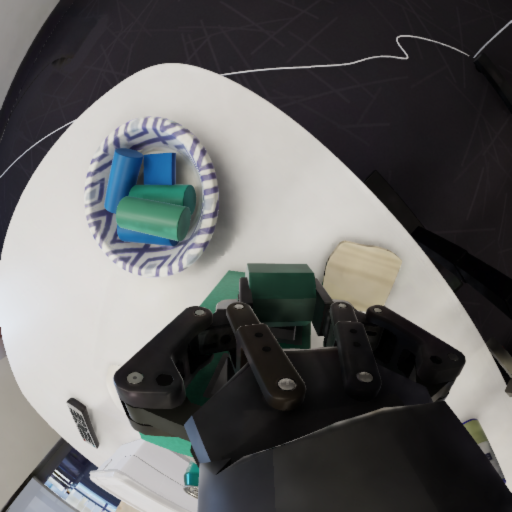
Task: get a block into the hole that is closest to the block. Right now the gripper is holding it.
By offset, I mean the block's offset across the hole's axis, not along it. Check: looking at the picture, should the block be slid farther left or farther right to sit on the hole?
Farther left
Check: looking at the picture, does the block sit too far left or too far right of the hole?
Too far right
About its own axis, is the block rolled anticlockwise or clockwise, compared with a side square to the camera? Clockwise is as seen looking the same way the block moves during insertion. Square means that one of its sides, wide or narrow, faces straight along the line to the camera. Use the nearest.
anticlockwise
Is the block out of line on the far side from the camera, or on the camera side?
On the camera side, 2.2 mm.
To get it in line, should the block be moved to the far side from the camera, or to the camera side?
To the far side from the camera, 2.2 mm.
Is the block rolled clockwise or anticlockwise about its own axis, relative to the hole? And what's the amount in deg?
17° anticlockwise
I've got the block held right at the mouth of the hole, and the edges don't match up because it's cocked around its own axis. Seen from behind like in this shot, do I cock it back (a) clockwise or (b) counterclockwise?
a
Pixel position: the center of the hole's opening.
(266, 319)
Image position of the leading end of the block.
(275, 320)
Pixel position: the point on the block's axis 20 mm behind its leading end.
(277, 294)
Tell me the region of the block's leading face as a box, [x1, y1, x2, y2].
[244, 312, 306, 328]
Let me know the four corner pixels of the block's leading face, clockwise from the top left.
(244, 313), (299, 312), (306, 326), (246, 328)
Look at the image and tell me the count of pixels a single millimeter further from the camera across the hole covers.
0.8
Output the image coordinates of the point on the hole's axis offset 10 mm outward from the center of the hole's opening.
(267, 306)
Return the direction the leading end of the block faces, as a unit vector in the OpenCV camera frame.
[-0.05, 0.95, 0.32]
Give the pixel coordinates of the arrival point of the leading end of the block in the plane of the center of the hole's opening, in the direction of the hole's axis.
(274, 321)
